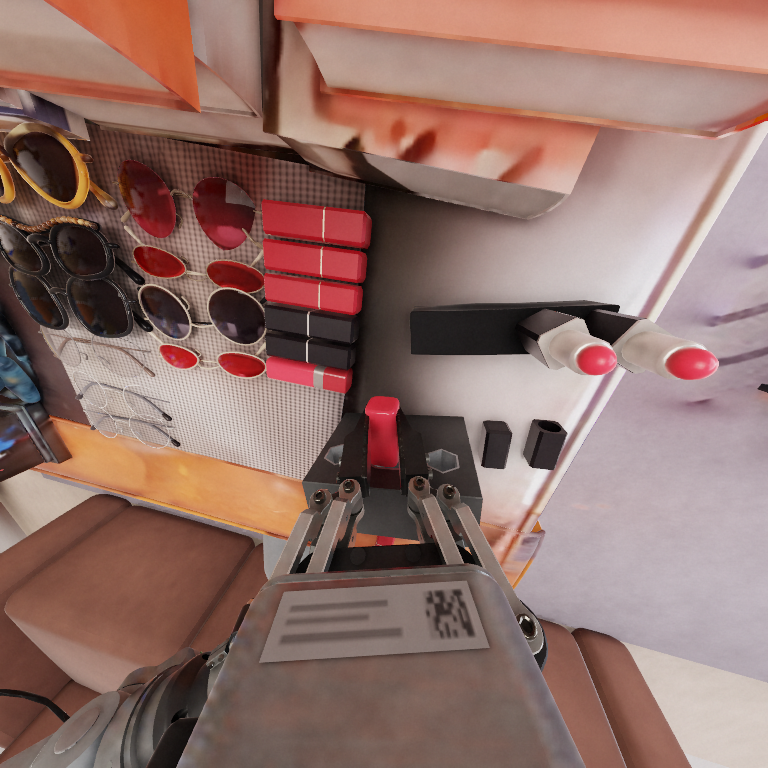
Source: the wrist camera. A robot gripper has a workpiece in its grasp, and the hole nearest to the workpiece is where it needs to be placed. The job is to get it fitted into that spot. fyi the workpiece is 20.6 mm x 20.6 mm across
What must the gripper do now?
Swing the workpiece's back end 4 deg away from the camera, pivoting on its leading end. Roll it 4 deg counterclockwise, as seen from its back end. Move the workpiece 2.9 mm right. Then slide it straight in.
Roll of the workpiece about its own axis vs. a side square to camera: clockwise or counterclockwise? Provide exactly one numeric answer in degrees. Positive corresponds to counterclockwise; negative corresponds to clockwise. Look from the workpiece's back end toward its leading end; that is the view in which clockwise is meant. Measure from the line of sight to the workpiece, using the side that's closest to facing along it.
-16
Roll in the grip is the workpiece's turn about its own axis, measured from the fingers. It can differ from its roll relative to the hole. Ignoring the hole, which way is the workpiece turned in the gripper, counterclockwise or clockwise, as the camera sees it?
It's turned clockwise in the gripper.
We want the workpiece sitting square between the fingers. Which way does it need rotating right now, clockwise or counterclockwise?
It needs rotating counterclockwise, by 15°.
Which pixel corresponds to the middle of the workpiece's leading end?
(385, 455)
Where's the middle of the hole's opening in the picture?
(389, 456)
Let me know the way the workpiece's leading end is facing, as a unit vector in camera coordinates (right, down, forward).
[0.05, 0.89, 0.46]
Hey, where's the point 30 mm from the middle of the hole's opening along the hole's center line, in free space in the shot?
(386, 422)
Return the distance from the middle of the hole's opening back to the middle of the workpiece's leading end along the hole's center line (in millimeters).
1.1 mm
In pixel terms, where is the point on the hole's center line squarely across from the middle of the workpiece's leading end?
(389, 455)
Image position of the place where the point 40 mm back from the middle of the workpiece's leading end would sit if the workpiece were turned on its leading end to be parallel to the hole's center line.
(381, 408)
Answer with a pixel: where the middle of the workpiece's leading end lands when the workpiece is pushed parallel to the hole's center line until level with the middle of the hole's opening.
(385, 457)
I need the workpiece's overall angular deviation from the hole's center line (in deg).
4 deg
